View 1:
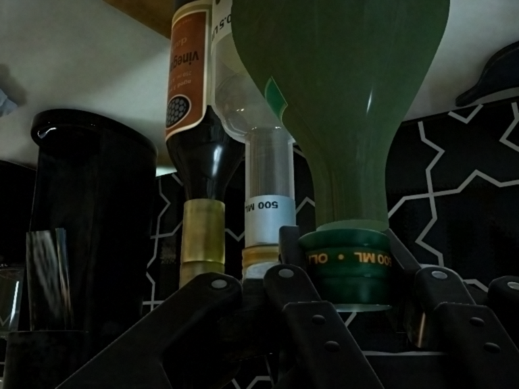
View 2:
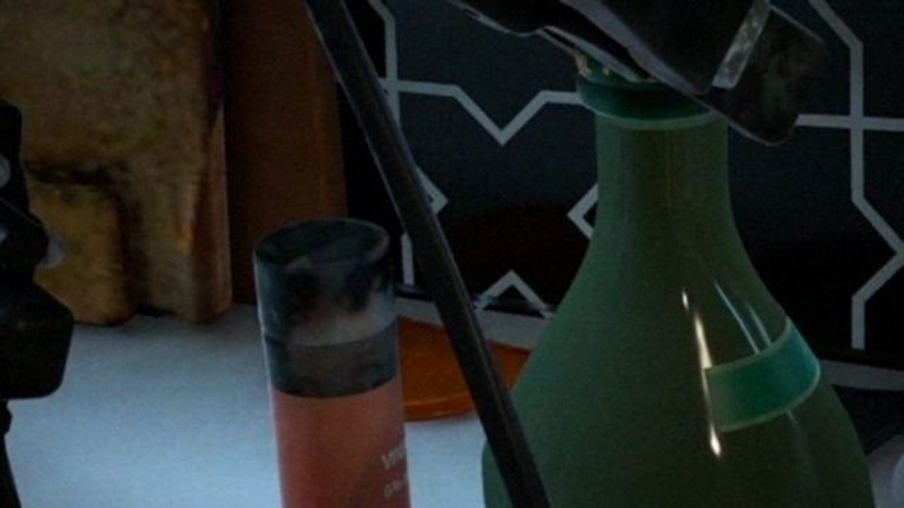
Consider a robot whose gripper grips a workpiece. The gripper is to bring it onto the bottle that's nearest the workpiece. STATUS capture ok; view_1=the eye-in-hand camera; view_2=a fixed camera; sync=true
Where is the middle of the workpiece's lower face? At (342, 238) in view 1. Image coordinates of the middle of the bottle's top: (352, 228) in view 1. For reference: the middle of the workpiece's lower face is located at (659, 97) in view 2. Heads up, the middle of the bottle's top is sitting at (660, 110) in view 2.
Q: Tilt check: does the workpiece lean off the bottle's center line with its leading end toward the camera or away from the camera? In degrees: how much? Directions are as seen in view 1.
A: Away, 1 degree
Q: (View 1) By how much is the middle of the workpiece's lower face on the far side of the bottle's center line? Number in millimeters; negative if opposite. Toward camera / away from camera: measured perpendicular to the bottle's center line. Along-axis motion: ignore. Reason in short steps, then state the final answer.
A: View 1: leading end at (342, 238), bottle at (352, 228)
View 2: leading end at (659, 97), bottle at (660, 110)
Let g be the gap along the axis, d the offset away from view 1's camera, and s the offset to the right in view 1
s ≈ -3.6 mm
In view 1 it looks 3.1 mm out along the axis: 0.97 g + 0.24 d = 3.1
In view 2 it looks -0.1 mm across the axis (right is positive): 0.64 d - 0.77 s = -0.1
Solving: g = 4.3 mm, d = -4.5 mm
Answer: -4.5
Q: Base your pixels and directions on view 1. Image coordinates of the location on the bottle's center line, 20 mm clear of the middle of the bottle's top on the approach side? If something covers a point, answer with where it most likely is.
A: (356, 286)
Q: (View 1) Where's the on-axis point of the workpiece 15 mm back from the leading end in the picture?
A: (344, 283)
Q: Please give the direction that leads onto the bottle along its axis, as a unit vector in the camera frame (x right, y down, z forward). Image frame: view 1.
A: [-0.01, -0.95, 0.32]
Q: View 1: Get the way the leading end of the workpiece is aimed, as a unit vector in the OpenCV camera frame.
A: [0.01, -0.95, 0.33]
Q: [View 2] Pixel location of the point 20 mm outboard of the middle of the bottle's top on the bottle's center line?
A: (657, 9)
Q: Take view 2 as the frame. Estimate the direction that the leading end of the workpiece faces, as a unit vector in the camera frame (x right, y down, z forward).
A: [0.06, 0.93, 0.37]
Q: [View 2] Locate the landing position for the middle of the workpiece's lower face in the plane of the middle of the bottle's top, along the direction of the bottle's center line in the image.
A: (660, 119)
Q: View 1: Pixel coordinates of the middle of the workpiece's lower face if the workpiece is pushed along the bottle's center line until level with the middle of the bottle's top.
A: (341, 226)
